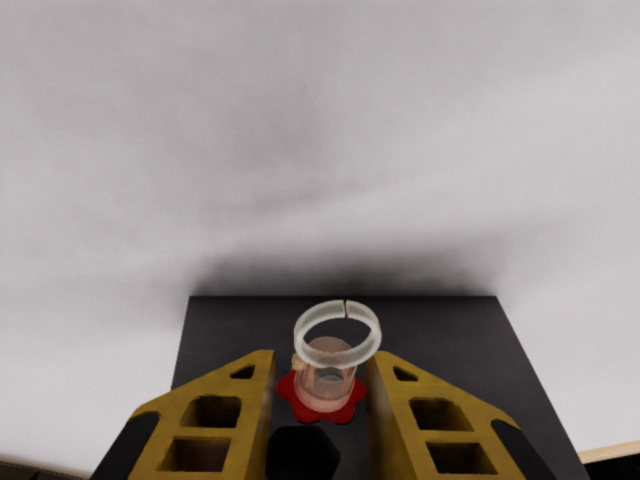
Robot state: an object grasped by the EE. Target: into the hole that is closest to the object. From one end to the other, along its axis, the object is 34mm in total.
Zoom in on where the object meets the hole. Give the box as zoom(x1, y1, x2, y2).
zoom(180, 240, 420, 480)
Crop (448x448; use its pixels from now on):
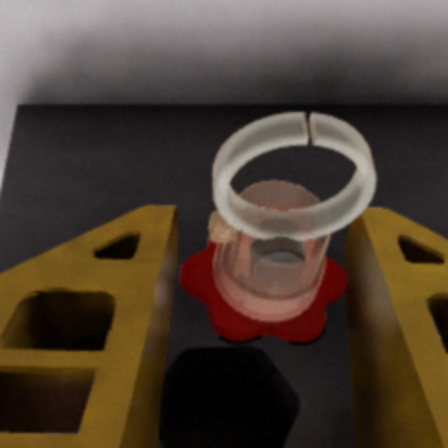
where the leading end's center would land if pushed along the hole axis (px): (247, 369)

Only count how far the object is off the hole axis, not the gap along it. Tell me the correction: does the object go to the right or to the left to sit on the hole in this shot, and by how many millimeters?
To the left, 3 millimeters
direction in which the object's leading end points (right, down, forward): [-0.17, 0.79, 0.58]
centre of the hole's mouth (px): (223, 406)

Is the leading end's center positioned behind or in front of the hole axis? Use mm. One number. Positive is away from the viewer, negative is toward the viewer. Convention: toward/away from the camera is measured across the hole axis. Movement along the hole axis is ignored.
7

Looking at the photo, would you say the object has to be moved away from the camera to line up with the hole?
No
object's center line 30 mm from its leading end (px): (303, 147)
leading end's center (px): (262, 286)

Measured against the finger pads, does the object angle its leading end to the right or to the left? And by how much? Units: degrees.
left, 6°

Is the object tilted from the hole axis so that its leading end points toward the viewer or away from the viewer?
toward

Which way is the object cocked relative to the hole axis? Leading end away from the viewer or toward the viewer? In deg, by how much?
toward, 5°

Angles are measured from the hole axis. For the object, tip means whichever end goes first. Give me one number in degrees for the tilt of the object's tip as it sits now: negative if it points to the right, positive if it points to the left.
+4°

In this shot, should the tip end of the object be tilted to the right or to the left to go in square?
It should be tilted to the right.
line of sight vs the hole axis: 22°
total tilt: 7°
